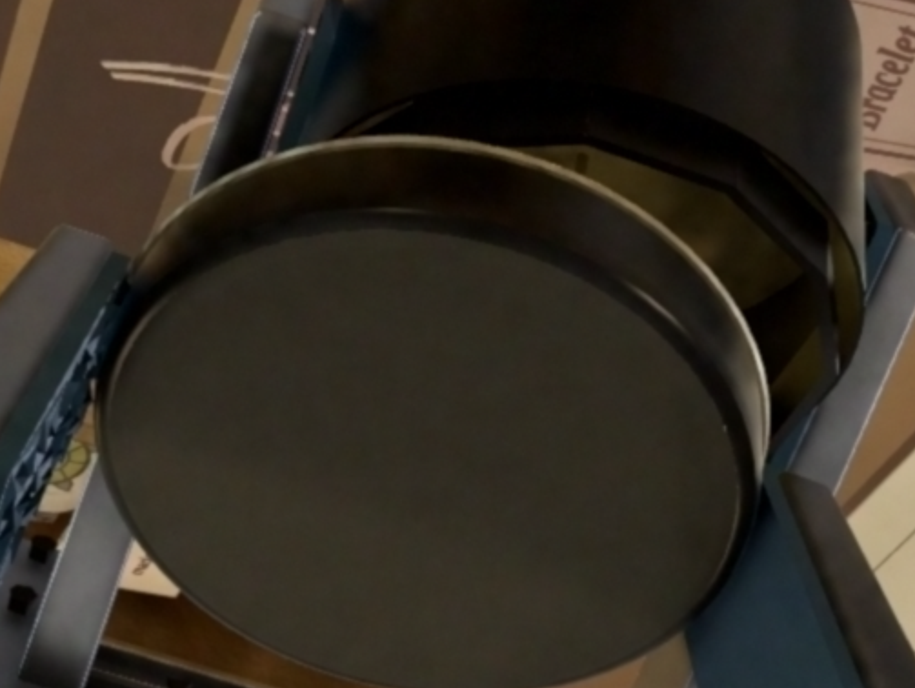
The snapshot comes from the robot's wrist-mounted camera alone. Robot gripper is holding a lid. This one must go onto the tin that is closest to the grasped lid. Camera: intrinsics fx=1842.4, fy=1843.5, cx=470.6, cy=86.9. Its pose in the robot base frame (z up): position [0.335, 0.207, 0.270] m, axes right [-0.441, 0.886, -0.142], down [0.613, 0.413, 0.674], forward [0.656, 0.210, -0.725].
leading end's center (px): (433, 406)
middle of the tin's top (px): (554, 334)
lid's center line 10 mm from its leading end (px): (418, 477)
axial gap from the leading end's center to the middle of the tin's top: 12 mm
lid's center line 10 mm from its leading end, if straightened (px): (417, 488)
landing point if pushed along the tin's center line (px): (451, 316)
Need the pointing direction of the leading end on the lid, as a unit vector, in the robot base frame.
[0.16, 0.06, -0.99]
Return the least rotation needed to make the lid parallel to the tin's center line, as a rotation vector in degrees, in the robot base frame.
[-4, 9, 0]
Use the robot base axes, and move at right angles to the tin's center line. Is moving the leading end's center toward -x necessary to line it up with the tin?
yes
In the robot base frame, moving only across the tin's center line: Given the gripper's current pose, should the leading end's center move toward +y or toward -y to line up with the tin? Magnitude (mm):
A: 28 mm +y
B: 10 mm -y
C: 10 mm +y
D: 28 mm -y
C
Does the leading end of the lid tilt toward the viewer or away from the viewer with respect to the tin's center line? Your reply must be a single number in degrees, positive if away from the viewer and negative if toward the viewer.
9.6
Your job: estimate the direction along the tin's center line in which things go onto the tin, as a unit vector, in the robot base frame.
[0.00, 0.00, -1.00]
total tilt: 9.6°
